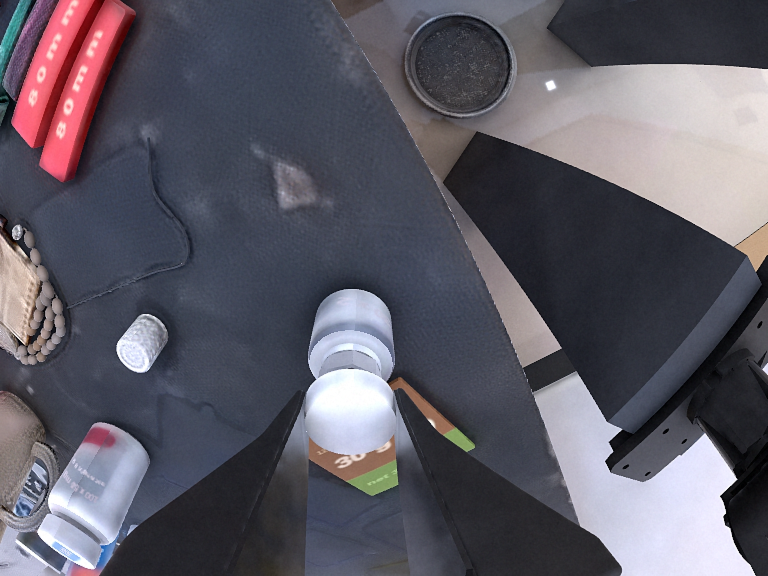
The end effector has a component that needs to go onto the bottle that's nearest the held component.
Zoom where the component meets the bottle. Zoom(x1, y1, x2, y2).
zoom(260, 300, 430, 470)
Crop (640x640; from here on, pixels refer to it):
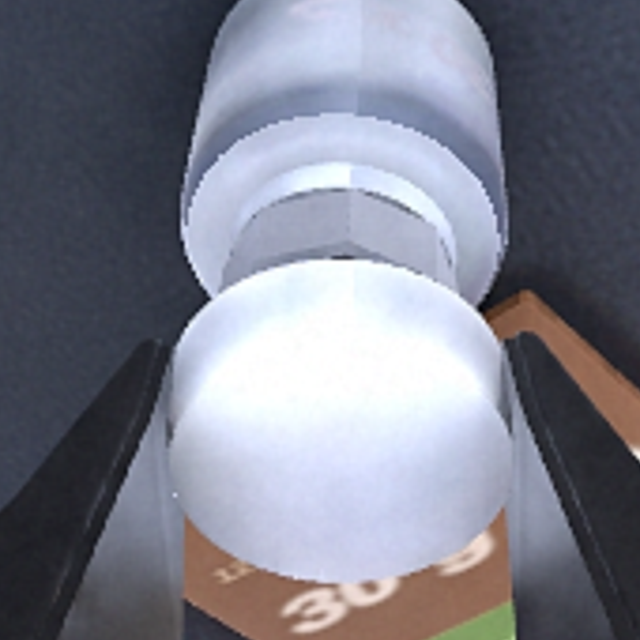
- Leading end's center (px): (338, 378)
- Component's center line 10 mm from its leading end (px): (340, 466)
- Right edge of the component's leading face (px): (504, 382)
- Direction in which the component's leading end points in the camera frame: [-0.08, -0.44, 0.90]
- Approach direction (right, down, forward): [-0.02, -0.47, 0.88]
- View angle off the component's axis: 43°
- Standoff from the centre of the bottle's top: 10.7 mm
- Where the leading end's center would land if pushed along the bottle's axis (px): (344, 292)

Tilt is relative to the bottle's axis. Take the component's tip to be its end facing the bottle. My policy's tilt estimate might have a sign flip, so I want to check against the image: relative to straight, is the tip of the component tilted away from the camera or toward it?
The tip is tilted away from the camera.

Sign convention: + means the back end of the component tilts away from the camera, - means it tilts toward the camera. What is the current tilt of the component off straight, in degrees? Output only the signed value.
-2

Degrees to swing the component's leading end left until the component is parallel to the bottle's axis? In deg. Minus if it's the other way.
-3

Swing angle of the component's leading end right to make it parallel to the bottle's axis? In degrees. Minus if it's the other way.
3

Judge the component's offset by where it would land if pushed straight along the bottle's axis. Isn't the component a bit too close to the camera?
Yes

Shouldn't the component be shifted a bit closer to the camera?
No
